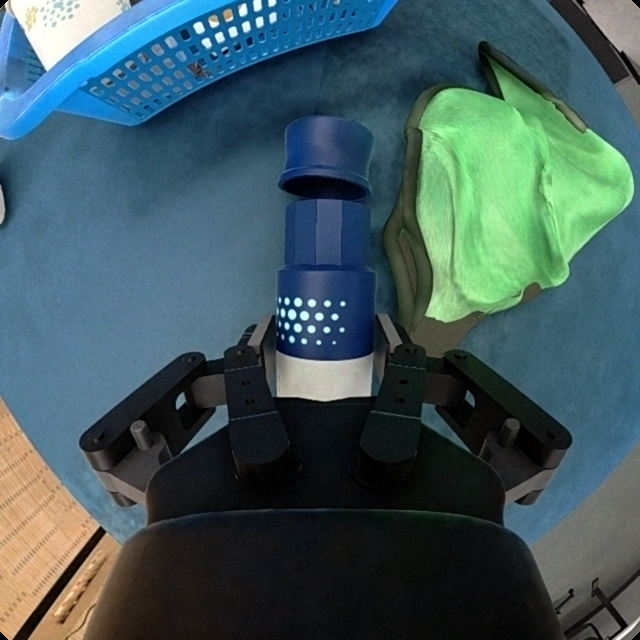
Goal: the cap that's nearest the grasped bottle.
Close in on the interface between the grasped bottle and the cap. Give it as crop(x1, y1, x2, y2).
crop(180, 130, 480, 430)
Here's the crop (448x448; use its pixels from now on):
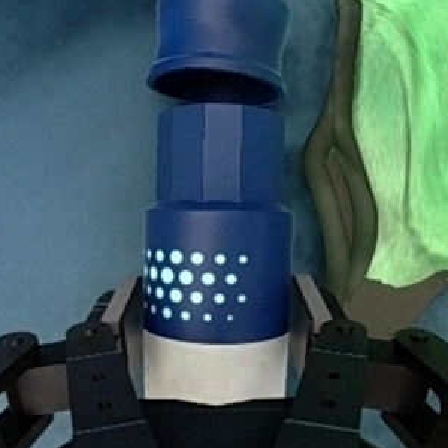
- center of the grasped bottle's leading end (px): [220, 117]
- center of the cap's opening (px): [215, 90]
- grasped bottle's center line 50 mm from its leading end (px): [217, 268]
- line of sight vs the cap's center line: 74.2°
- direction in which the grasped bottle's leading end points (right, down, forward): [0.02, -0.99, -0.15]
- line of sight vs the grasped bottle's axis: 77.9°
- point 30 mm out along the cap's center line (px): [207, 175]
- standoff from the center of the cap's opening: 10.8 mm
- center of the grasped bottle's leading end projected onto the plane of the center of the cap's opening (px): [223, 86]
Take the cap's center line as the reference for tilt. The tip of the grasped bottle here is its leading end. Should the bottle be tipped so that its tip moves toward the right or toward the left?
Its tip should move toward the right.
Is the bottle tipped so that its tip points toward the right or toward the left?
Its tip points toward the left.
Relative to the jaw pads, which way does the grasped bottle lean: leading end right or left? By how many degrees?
right, 1.9°
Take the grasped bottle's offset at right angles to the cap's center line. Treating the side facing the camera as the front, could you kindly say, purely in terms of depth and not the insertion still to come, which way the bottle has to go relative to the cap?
Toward the back
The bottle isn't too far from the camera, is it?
No, it isn't.
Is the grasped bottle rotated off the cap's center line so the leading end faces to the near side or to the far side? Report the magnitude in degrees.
near side, 0.3°
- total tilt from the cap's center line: 4.3°
